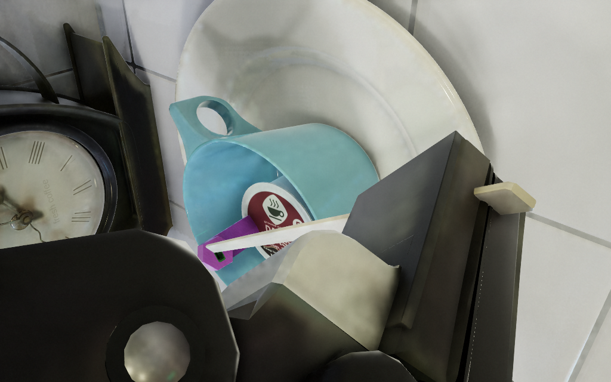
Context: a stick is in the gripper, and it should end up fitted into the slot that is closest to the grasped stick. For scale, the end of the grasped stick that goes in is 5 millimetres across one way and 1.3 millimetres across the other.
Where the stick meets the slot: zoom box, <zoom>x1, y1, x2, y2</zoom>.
<zoom>160, 210, 260, 310</zoom>
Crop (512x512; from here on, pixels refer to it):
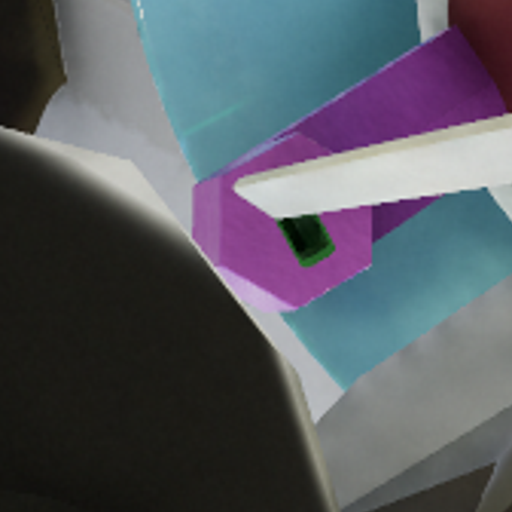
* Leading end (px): (258, 198)
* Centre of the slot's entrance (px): (298, 220)
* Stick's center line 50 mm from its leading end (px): (412, 172)
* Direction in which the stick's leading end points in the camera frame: [-0.38, 0.14, 0.92]
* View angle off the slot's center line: 11°
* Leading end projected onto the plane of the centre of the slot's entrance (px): (253, 200)
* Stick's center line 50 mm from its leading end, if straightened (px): (387, 162)

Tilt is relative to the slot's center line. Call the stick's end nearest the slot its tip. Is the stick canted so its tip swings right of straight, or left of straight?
Left

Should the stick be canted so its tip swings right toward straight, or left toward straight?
Right

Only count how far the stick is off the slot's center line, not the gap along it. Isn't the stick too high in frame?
Yes

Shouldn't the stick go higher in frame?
No

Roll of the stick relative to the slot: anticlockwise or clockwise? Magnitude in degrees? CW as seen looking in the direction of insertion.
Anticlockwise, 27°
